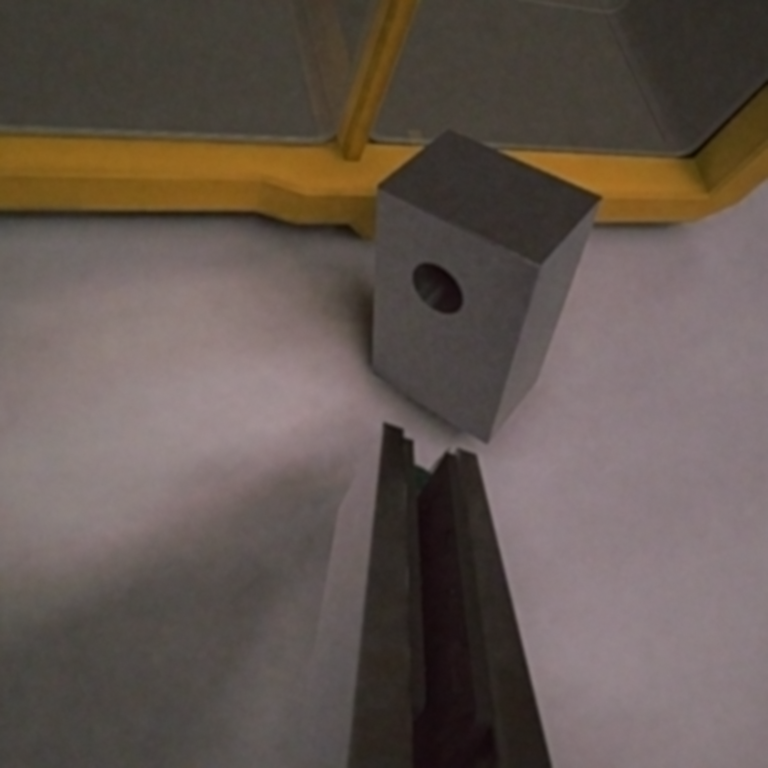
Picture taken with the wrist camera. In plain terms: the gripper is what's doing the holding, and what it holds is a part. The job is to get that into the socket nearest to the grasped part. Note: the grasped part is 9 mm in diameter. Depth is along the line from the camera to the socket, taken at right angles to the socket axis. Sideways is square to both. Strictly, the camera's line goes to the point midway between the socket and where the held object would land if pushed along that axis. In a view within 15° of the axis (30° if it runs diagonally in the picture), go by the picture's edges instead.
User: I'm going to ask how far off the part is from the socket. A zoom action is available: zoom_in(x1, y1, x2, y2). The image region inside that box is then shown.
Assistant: zoom_in(300, 190, 740, 630)
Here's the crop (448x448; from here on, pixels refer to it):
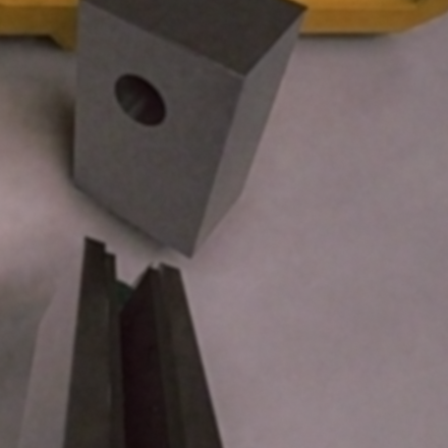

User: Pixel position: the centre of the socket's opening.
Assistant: (139, 100)

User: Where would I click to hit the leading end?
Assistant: (153, 262)

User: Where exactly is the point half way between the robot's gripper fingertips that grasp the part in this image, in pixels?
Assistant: (107, 301)

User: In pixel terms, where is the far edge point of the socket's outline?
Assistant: (128, 116)

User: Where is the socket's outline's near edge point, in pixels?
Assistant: (151, 83)

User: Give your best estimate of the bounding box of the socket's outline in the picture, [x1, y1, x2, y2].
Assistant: [114, 73, 166, 126]

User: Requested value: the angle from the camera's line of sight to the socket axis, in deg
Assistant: 51°

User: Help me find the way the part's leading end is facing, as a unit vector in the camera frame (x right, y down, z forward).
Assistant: [0.61, -0.63, 0.48]

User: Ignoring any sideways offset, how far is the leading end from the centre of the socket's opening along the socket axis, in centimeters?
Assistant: 1.78 cm

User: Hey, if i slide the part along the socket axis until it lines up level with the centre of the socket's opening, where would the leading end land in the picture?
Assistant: (198, 207)

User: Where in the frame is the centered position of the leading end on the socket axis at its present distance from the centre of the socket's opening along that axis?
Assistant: (86, 153)

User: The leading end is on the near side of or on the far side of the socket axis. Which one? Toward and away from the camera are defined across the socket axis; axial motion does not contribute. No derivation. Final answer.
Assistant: Far side

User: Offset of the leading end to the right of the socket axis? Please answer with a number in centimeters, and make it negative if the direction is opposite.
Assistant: +2.41

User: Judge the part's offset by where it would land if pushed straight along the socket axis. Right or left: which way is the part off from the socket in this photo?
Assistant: It's off to the right.

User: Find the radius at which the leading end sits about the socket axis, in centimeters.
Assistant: 2.78 cm
